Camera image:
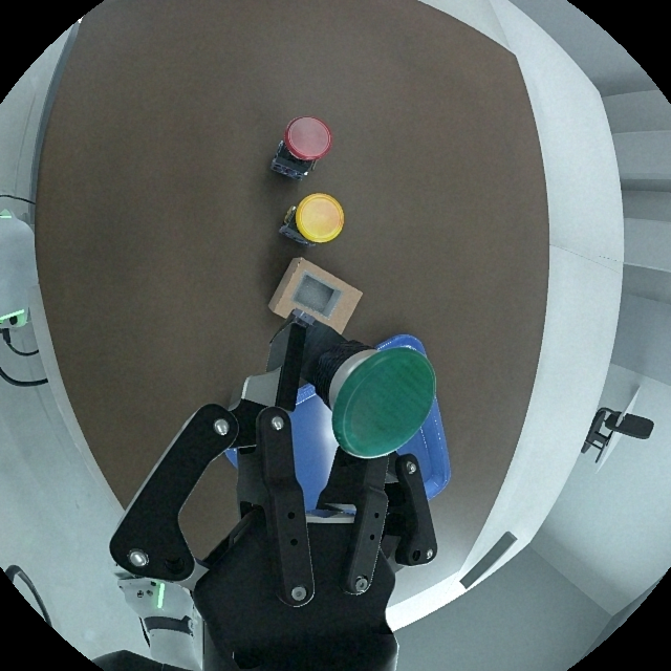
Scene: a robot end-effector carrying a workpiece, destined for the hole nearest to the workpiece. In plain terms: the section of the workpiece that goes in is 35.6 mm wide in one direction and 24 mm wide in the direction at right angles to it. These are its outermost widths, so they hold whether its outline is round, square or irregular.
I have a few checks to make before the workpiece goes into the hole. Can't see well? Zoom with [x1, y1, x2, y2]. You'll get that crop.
[110, 210, 420, 520]
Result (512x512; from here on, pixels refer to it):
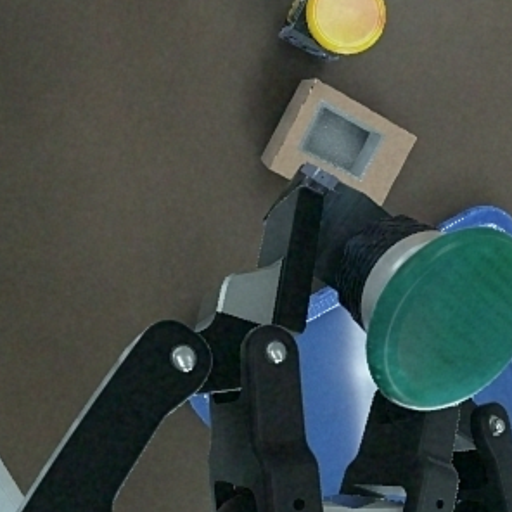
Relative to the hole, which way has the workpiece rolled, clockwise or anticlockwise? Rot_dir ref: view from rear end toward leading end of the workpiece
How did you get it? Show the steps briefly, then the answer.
Across its leading end, its midline runs from [301, 247] to [342, 193]
Matched to the hole, that would run from [306, 250] to [336, 190]
So it's rolled about 11° clockwise
=> Clockwise
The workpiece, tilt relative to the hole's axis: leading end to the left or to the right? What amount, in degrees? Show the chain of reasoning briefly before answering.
Leading end at [321, 220]
50 mm back along its center line: [392, 278]
If it were straight, that would be at [375, 279]
The difference has a component of 18.1 px to the right
At about 4.06 px/mm, that's 18.1 / 4.06 = 4.5 mm
Its rear end leans asin(4.5 / 50) = 5° that way, so its leading end points to the left
=> 5 degrees left
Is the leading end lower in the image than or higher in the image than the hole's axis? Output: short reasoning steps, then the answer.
Leading end at [321, 220], hole at [341, 141]
Gap along the axis ≈ 103.7 mm
Pushed straight in, it lands at [275, 168]
Its miss has a component of 22.6 px toward the bottom of the picture
Scale that way ≈ 1.81 px/mm
Offset = 22.6 / 1.81 = 12.5 mm
=> Lower
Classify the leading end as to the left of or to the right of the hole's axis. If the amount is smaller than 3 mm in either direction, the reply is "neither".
Left
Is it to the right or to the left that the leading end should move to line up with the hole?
Right
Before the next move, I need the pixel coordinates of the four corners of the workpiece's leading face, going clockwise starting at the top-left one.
[302, 162], [377, 222], [339, 273], [259, 218]
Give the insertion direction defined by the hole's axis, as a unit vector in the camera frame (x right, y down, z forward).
[-0.34, -0.24, 0.91]
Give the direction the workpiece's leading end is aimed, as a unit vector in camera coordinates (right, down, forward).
[-0.43, -0.25, 0.87]
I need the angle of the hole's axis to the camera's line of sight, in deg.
18
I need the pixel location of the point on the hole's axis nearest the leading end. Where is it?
[426, 175]
